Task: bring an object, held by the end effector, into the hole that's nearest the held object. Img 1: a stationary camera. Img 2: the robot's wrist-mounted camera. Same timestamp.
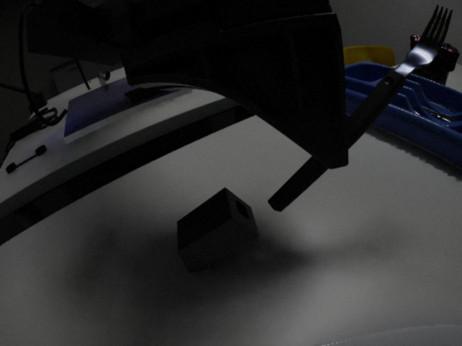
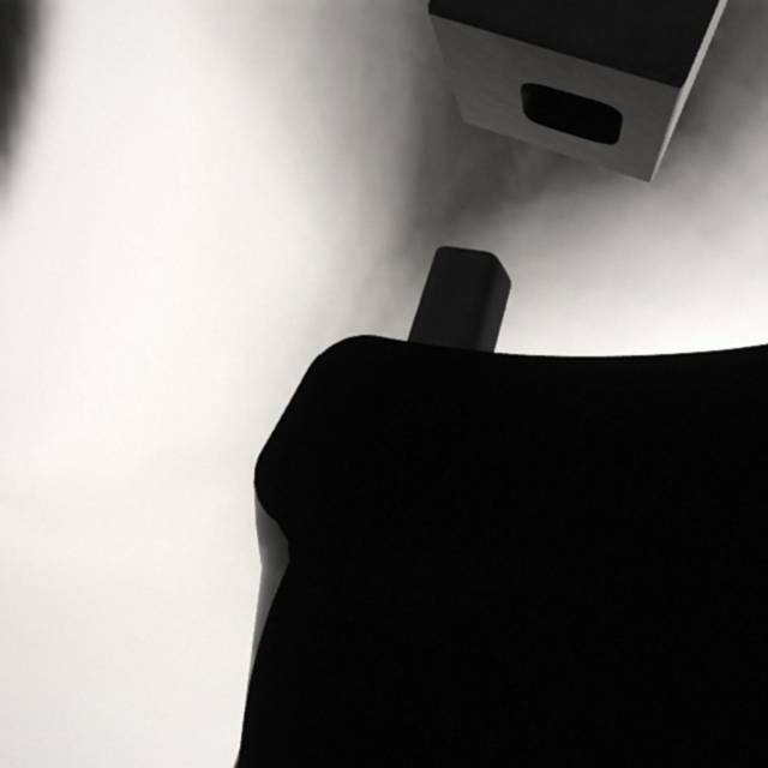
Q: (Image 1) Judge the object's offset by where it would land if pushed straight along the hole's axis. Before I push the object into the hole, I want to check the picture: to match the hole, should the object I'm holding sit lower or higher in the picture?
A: higher
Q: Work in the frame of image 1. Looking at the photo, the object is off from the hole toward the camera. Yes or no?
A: No
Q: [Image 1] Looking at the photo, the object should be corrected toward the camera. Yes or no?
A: Yes
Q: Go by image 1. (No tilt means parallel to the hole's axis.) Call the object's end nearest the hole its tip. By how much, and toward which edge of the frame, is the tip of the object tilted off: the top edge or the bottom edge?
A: 10° toward the bottom edge
